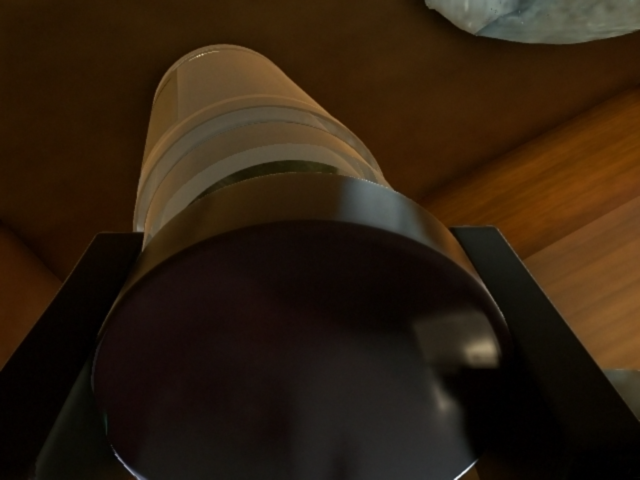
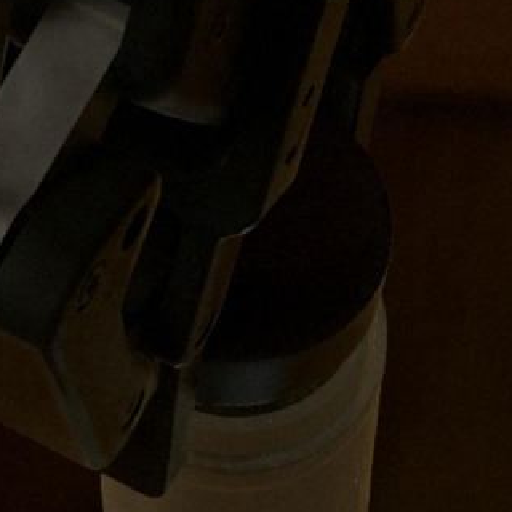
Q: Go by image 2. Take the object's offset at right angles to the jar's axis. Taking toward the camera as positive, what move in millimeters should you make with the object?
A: 1.2 mm
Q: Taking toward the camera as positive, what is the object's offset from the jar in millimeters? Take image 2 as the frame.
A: -1.2 mm
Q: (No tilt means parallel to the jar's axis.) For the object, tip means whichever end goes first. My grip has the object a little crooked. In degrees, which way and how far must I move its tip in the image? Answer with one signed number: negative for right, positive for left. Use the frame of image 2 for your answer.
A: -7°
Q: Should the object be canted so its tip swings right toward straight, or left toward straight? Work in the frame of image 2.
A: Right
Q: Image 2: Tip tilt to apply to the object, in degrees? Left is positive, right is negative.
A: -7°
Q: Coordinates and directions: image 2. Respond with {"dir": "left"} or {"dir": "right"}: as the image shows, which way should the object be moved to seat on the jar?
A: {"dir": "right"}
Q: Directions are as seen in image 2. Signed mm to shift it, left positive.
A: -2.4 mm
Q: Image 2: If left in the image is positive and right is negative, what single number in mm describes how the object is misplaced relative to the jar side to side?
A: +2.4 mm
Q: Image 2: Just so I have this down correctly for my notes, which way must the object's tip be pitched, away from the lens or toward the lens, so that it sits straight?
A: Away
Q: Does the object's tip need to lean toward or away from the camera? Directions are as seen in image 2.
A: It needs to lean away from the camera.
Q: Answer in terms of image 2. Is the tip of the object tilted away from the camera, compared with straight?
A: No
